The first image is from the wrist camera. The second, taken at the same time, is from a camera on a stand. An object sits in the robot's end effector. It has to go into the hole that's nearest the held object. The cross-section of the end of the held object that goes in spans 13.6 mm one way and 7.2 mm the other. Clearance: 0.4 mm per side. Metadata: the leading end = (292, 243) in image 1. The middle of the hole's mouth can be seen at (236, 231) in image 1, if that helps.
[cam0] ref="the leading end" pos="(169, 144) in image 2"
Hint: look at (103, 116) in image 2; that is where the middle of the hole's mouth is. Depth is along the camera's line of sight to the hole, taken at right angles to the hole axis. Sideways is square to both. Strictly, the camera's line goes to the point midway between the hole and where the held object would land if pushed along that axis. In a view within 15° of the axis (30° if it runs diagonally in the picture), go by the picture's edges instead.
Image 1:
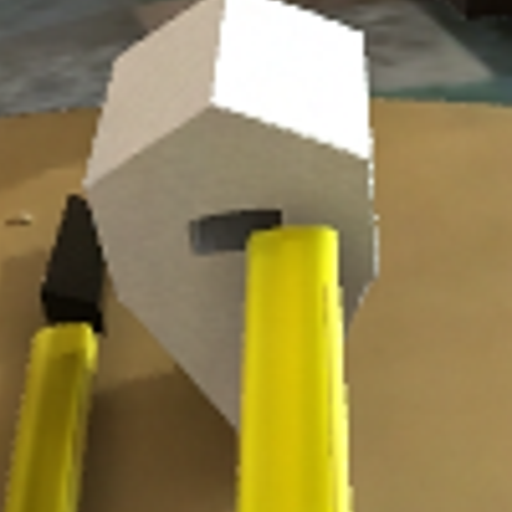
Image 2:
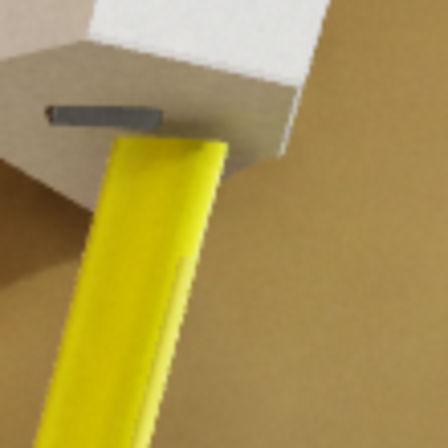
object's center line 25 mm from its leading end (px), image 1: (291, 353)
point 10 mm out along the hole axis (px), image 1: (233, 269)
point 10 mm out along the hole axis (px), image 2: (82, 193)
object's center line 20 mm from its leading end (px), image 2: (127, 300)
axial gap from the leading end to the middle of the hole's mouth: 3 mm
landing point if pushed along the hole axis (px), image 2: (174, 123)
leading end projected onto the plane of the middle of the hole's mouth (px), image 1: (292, 233)
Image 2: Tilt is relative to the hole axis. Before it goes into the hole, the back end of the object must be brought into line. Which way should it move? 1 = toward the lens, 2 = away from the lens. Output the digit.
1
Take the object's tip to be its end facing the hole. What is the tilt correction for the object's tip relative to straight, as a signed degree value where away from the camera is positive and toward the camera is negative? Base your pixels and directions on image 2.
+3°
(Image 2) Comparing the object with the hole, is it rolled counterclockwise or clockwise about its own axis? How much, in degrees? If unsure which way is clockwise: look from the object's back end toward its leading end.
0°
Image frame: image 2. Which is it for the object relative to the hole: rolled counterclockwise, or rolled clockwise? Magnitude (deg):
0°
